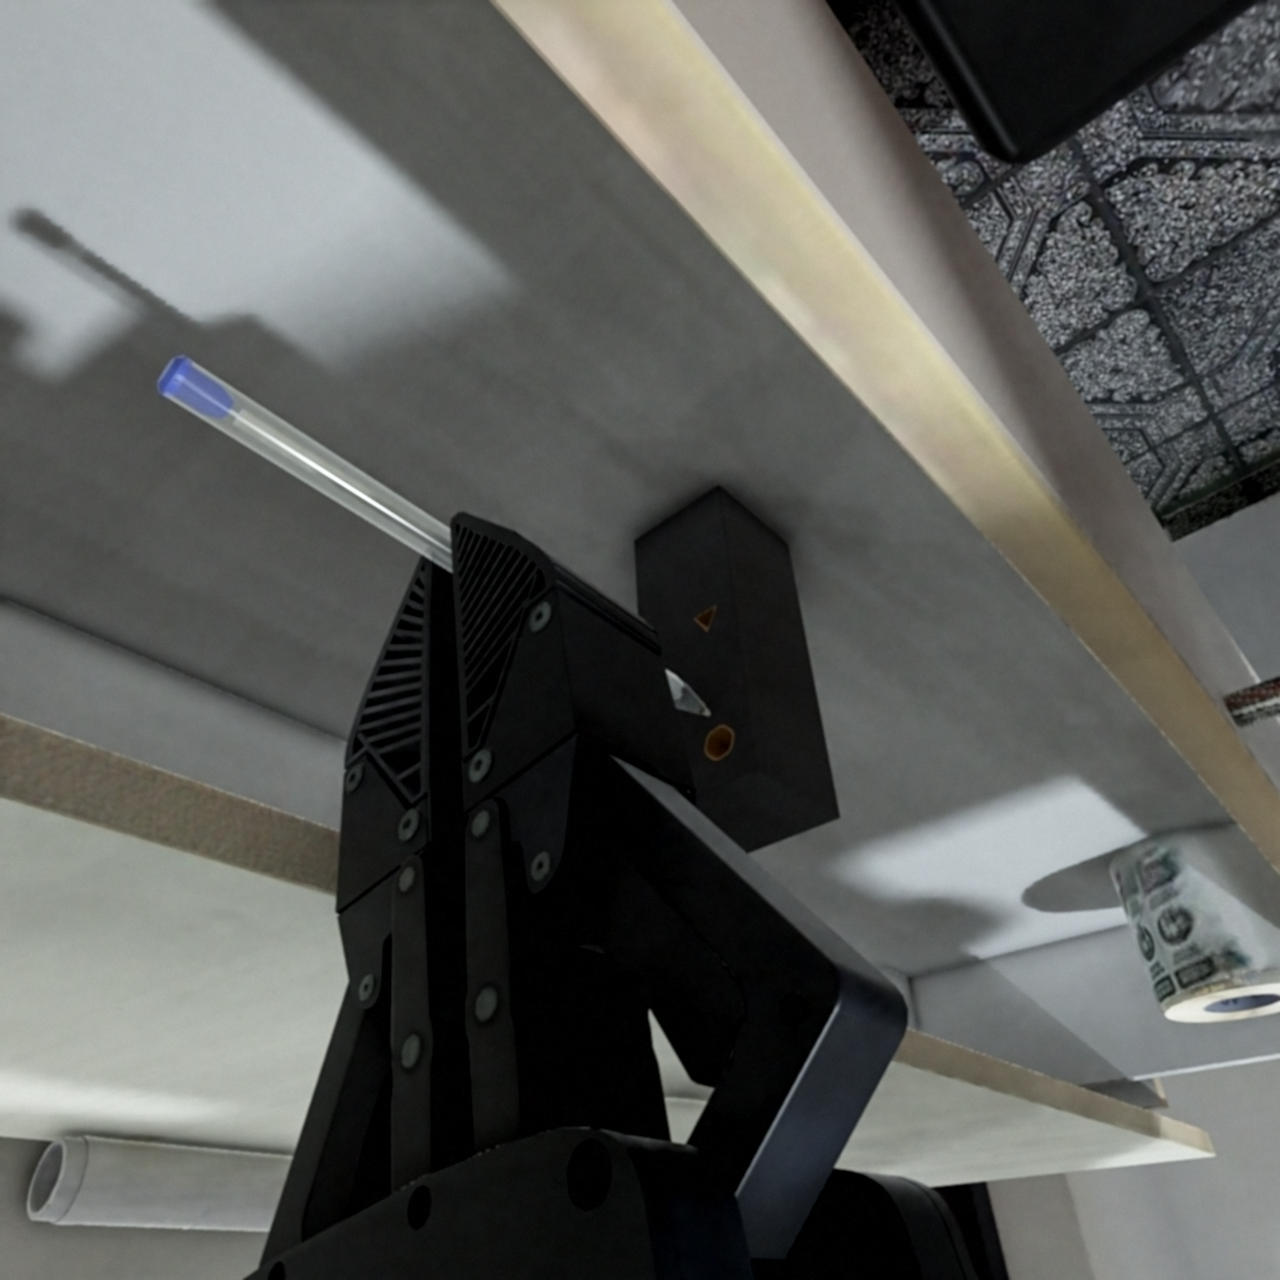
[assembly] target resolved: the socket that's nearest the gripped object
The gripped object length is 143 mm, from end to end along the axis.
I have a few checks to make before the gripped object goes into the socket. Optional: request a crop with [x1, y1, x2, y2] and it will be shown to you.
[610, 670, 790, 850]
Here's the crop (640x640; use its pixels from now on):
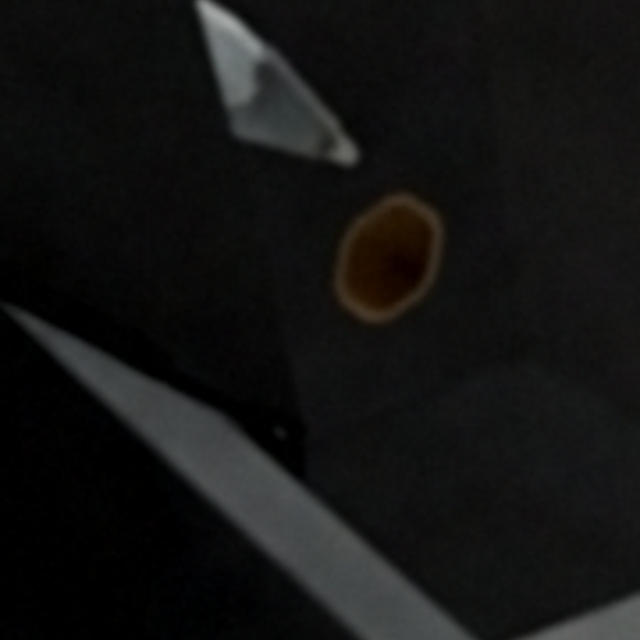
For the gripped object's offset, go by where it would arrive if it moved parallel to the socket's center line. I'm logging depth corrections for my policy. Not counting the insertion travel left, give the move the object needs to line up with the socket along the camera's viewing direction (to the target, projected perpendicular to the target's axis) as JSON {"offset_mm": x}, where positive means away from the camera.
{"offset_mm": 6}
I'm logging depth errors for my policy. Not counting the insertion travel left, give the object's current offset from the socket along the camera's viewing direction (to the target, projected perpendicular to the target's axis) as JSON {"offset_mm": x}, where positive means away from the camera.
{"offset_mm": -6}
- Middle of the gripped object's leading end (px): (351, 156)
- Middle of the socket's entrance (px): (388, 258)
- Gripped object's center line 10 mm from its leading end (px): (263, 100)
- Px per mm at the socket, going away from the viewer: 9.3
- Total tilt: 1.7°
